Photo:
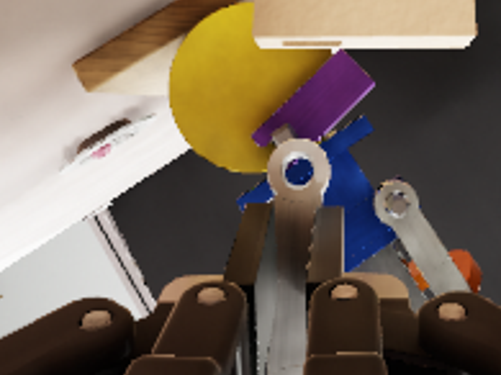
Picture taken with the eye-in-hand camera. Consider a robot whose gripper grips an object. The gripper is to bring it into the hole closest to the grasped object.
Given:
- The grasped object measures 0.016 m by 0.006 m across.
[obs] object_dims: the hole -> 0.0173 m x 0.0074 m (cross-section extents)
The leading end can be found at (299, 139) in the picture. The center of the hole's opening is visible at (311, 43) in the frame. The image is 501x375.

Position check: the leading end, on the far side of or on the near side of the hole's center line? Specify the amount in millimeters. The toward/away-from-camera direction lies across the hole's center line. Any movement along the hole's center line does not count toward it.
Unclear from this view: probably between 8 mm to the near side and 7 mm to the far side. I'd look again from closer, or from another side.
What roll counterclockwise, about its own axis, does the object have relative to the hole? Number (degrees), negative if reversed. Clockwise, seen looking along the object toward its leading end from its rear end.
-0.7
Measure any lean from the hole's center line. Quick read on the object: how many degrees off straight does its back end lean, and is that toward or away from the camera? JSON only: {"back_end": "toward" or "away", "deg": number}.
{"back_end": "toward", "deg": 4.4}
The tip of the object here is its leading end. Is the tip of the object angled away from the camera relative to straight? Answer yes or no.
yes
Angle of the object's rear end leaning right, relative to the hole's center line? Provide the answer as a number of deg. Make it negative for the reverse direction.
-0.3
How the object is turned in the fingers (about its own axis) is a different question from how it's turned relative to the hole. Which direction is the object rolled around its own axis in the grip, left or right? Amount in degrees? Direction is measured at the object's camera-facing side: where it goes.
left, 0.3°
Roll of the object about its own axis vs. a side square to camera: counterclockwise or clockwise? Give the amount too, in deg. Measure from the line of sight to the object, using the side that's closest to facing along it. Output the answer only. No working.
counterclockwise, 3.9°
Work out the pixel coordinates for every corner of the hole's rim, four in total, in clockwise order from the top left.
(279, 40), (342, 40), (342, 45), (281, 46)
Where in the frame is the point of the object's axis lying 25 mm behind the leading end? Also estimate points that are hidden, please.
(297, 241)
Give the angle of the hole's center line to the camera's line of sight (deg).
77.9°
